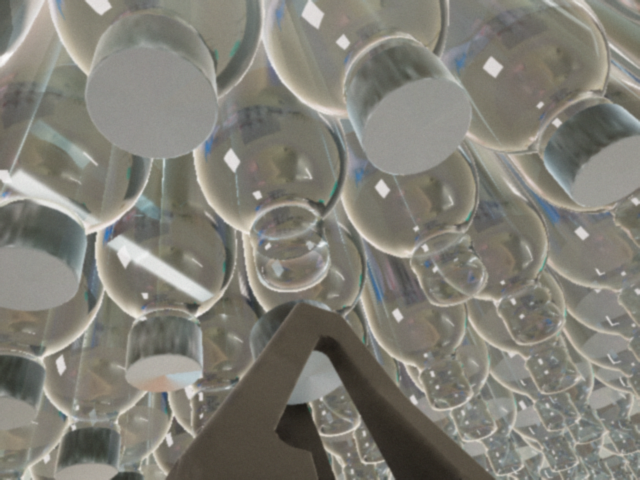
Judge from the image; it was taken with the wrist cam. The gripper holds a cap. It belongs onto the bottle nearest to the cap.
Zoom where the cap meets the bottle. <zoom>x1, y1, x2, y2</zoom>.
<zoom>160, 190, 400, 430</zoom>
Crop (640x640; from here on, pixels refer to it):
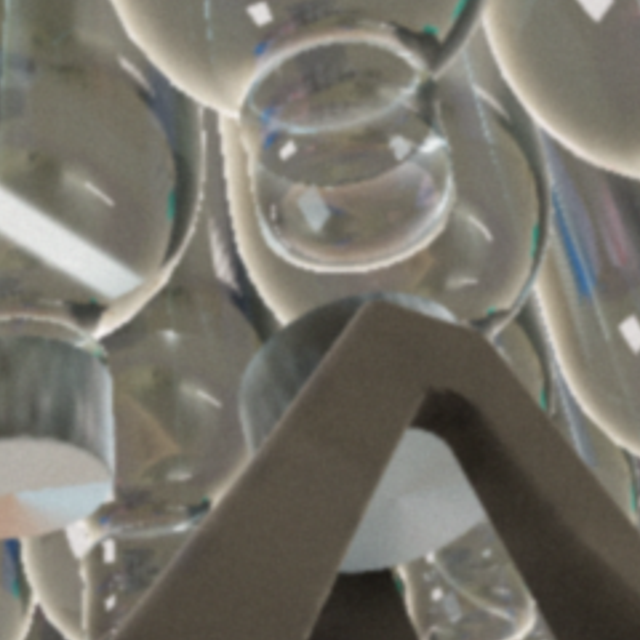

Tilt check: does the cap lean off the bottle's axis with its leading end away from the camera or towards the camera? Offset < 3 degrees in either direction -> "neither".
Away

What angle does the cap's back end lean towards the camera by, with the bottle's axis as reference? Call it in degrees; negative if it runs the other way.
+6.8

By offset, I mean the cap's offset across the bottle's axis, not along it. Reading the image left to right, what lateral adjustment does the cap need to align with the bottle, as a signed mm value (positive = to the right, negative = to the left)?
+4.3 mm

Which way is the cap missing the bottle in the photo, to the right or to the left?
It's missing it to the left.

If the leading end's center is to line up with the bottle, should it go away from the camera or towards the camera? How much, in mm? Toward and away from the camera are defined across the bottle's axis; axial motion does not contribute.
9.2 mm towards

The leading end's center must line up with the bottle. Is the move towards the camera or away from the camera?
Towards

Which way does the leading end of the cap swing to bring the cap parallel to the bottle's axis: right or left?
Right

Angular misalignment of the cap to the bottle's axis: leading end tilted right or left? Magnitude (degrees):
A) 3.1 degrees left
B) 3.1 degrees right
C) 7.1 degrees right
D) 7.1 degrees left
D

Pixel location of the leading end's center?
(355, 378)

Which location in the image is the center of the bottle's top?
(359, 211)

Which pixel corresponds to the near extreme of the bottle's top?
(347, 143)

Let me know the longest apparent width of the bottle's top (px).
201

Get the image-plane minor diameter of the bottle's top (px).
128

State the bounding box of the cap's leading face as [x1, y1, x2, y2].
[238, 292, 466, 456]

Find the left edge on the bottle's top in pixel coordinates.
(259, 231)

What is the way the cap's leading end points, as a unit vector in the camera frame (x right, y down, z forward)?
[-0.30, -0.60, 0.74]

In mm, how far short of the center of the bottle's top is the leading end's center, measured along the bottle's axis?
17.5 mm

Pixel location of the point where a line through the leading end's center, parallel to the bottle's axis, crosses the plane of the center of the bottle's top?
(334, 263)
